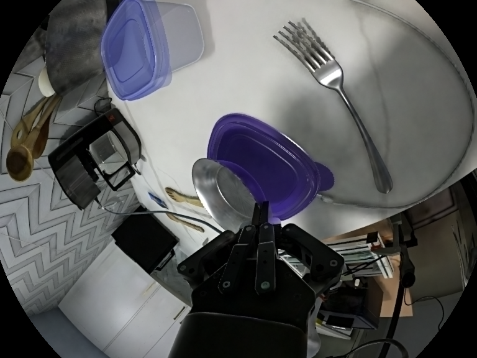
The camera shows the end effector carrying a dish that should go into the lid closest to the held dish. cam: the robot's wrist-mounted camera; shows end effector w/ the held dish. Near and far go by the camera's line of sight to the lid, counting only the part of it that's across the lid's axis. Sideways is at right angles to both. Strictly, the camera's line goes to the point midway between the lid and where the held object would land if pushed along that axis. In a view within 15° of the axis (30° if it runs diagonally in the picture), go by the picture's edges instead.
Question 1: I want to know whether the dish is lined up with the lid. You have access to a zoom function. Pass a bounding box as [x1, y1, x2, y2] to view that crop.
[150, 70, 360, 280]
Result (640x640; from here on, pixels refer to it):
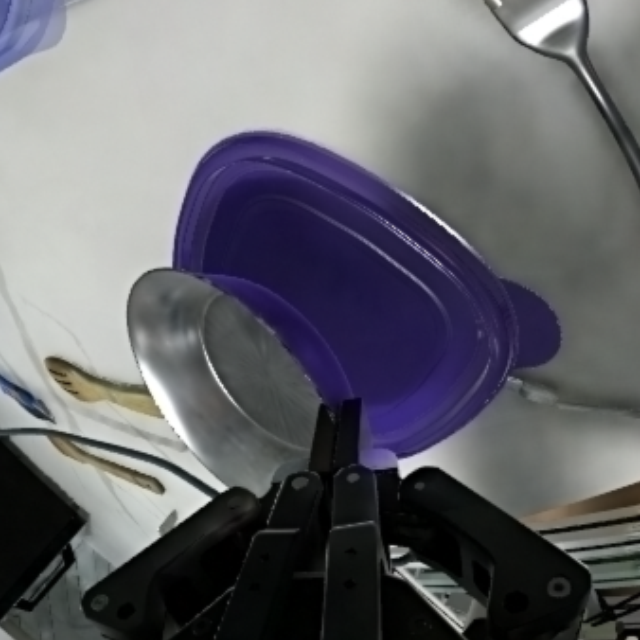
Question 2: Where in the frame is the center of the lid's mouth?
[308, 334]
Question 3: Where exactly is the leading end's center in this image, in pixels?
[271, 374]
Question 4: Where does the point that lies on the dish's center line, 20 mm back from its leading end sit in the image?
[239, 399]
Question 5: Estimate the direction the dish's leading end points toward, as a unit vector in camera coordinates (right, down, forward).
[0.67, -0.49, 0.56]
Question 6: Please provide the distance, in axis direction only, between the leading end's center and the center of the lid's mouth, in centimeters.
2.61 cm
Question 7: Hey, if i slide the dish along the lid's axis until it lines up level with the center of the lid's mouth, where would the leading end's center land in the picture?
[300, 338]
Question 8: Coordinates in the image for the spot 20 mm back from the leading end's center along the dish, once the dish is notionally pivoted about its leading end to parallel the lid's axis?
[246, 405]
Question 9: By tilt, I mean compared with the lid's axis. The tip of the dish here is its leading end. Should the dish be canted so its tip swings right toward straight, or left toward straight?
Left
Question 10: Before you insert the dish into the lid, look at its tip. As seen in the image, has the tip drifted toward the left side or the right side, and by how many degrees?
The right side, 11 degrees
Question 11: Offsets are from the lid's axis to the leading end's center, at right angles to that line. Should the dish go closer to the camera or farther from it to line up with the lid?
Closer
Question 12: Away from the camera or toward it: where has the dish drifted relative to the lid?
Away from it
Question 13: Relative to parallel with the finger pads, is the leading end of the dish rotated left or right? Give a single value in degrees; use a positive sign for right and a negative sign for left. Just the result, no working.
+33
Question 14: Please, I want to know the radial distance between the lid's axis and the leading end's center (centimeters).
0.64 cm
